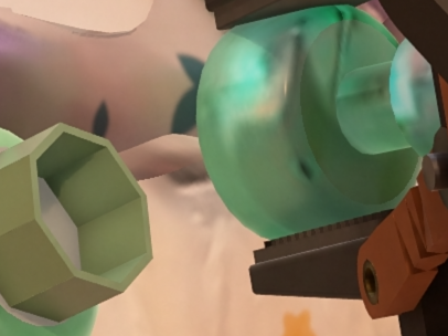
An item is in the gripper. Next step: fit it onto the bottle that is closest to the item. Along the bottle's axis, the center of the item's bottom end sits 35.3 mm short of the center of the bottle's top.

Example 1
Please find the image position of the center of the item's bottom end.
(269, 131)

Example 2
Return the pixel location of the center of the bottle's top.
(92, 206)

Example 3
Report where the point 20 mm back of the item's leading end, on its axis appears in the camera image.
(371, 110)

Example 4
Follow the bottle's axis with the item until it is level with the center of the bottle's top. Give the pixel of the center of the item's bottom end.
(102, 213)

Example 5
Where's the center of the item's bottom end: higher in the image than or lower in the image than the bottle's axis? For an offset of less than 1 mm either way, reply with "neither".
lower

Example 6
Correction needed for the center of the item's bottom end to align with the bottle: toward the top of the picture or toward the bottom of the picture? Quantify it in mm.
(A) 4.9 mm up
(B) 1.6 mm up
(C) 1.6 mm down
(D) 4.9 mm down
B

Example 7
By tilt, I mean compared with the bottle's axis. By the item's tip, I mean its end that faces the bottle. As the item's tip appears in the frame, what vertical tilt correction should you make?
Tip tilted down

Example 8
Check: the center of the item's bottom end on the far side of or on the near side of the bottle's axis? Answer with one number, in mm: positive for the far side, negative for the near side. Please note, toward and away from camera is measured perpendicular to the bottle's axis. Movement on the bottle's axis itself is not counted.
1.5

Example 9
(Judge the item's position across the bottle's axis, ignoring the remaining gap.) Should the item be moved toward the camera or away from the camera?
toward the camera

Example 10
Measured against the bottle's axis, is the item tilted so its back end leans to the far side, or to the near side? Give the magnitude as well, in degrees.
6 degrees to the near side
